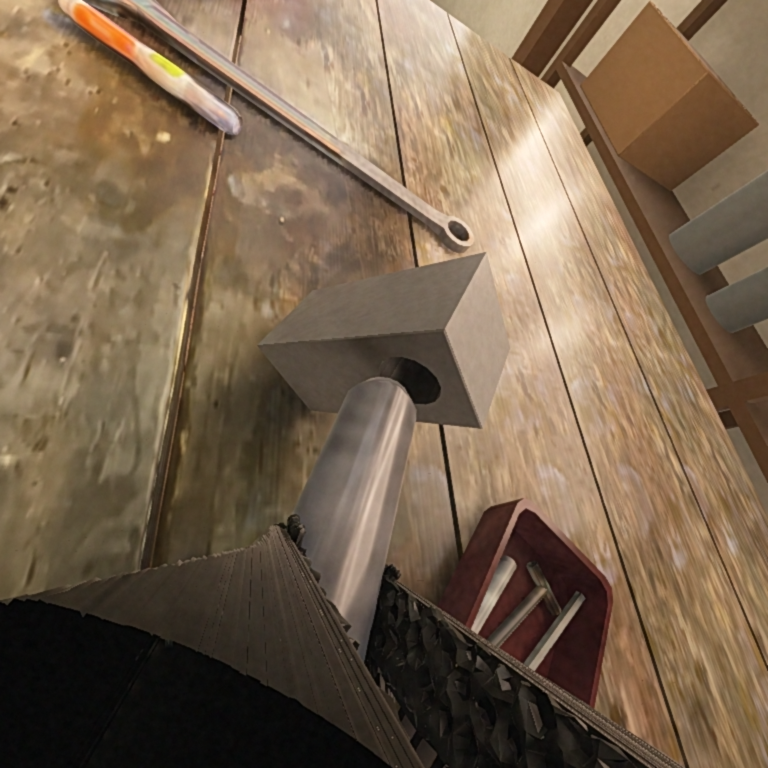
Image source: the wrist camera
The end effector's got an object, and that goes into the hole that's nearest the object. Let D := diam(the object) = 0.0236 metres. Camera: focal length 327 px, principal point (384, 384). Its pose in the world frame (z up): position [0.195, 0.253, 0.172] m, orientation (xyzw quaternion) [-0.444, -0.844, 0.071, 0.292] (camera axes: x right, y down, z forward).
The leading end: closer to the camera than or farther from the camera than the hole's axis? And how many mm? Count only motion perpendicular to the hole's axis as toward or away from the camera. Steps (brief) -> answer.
Leading end at (385, 393), hole at (409, 381)
Gap along the axis ≈ 12.7 mm
Pushed straight in, it lands at (400, 367)
Its miss has a component of 8.2 px closer to the camera
Scale that way ≈ 1.64 px/mm
Offset = 8.2 / 1.64 = 5.0 mm
Final answer: 5.0 mm closer
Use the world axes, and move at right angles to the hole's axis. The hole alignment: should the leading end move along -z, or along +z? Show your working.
Move right ≈ 5.2 mm, along [0.00, 0.98, 0.22]
Move farther from the camera ≈ 5.0 mm, along [0.00, 0.22, -0.98]
z: 5.2 × 0.22 + 5.0 × -0.98 = -3.8 mm
Final answer: -z
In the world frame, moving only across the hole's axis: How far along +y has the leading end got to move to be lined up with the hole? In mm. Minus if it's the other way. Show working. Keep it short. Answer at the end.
Move right ≈ 5.2 mm, along [0.00, 0.98, 0.22]
Move farther from the camera ≈ 5.0 mm, along [0.00, 0.22, -0.98]
y: 5.2 × 0.98 + 5.0 × 0.22 = 6.2 mm
Final answer: 6.2
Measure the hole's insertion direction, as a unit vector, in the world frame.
[-1.00, 0.00, 0.00]
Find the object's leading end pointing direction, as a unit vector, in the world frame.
[-0.96, -0.11, -0.24]
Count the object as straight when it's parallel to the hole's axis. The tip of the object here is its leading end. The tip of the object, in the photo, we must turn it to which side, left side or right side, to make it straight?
right
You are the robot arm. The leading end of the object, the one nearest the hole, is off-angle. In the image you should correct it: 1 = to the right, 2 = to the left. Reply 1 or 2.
1
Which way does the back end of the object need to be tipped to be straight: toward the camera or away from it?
The back end needs to be tipped away from the camera.
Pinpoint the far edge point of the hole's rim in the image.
(399, 397)
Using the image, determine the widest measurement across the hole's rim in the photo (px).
67
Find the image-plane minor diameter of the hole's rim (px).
40
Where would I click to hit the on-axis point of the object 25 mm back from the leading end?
(366, 452)
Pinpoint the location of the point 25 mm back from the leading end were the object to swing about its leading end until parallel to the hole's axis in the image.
(349, 453)
